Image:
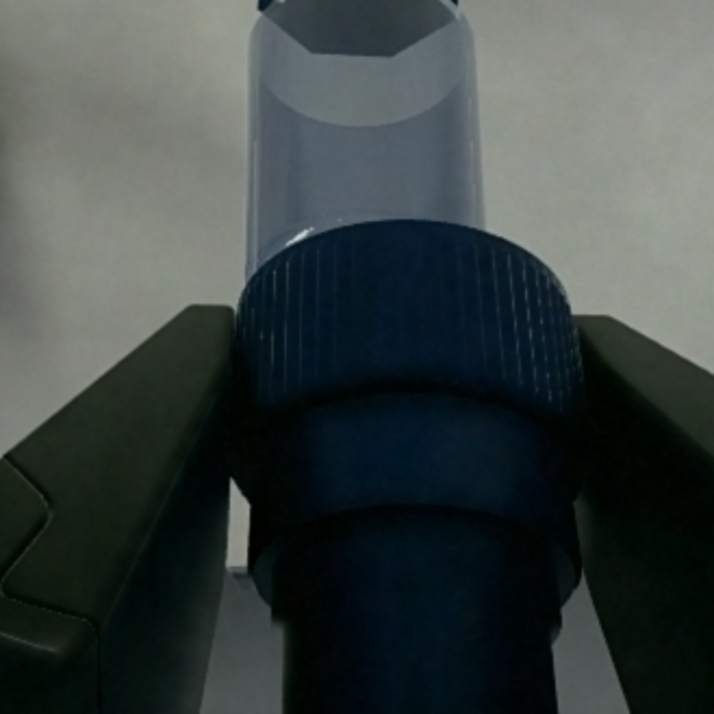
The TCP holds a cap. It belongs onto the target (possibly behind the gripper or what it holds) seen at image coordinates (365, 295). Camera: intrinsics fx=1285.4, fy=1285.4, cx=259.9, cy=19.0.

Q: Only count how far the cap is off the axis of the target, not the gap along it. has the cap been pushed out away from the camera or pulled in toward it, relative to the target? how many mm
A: pushed out away from the camera, 2.6 mm

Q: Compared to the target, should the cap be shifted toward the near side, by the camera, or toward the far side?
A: Toward the near side, 2.6 mm.

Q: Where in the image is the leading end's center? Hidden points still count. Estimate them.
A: (401, 322)

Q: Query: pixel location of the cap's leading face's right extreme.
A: (570, 320)

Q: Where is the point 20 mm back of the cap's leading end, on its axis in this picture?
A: (411, 555)

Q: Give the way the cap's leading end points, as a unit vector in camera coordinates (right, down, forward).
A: [0.04, -0.67, 0.74]

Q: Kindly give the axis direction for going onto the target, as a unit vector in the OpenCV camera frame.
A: [0.04, -0.69, 0.73]

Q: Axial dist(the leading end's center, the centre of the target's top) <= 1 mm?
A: Yes

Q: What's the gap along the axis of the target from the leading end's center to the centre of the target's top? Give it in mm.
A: 0.9 mm

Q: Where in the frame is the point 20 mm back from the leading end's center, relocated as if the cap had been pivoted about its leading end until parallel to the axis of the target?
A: (412, 558)

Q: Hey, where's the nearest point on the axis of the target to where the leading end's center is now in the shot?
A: (366, 305)

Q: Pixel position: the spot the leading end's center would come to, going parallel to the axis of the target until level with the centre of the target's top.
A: (401, 313)
